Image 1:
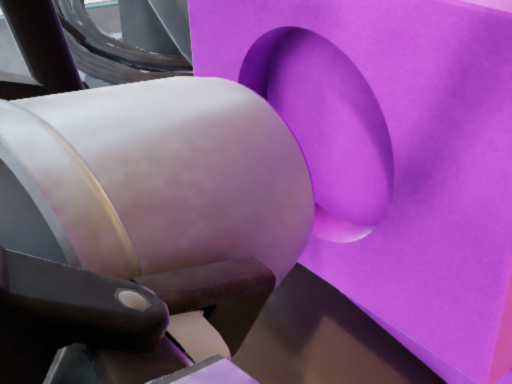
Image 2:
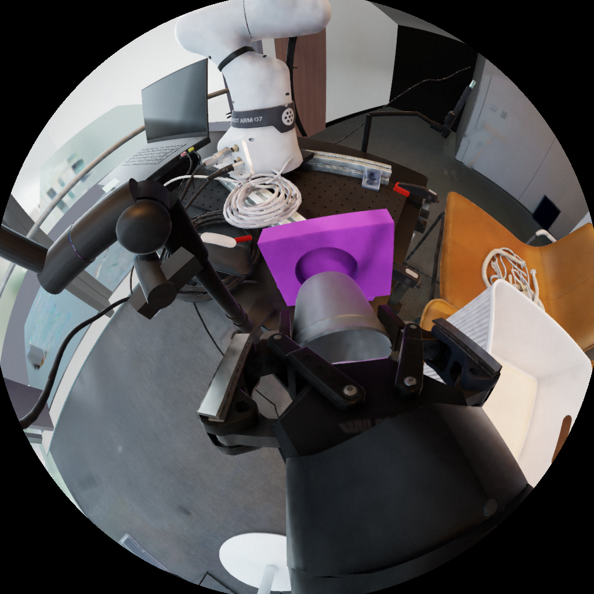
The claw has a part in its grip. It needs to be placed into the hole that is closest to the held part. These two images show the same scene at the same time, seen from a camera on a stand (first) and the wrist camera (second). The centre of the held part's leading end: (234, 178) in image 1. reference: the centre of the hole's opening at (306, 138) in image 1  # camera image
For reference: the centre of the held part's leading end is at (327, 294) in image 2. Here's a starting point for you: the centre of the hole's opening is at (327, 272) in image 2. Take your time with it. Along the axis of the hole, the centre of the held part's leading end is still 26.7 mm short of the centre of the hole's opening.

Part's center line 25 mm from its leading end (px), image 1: (166, 211)
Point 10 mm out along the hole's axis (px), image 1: (280, 150)
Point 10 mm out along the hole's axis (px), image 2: (327, 279)
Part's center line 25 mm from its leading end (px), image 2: (332, 313)
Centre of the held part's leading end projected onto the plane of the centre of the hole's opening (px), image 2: (327, 274)
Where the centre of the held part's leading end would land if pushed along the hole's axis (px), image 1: (305, 147)

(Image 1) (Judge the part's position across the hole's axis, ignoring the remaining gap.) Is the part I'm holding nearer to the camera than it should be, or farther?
It's farther than it should be.

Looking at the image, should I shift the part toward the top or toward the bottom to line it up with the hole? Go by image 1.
Shift it toward the top of the image.

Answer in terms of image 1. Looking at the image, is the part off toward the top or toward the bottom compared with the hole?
It's off toward the bottom of the image.

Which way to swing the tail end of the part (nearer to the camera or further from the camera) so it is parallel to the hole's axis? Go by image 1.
Further
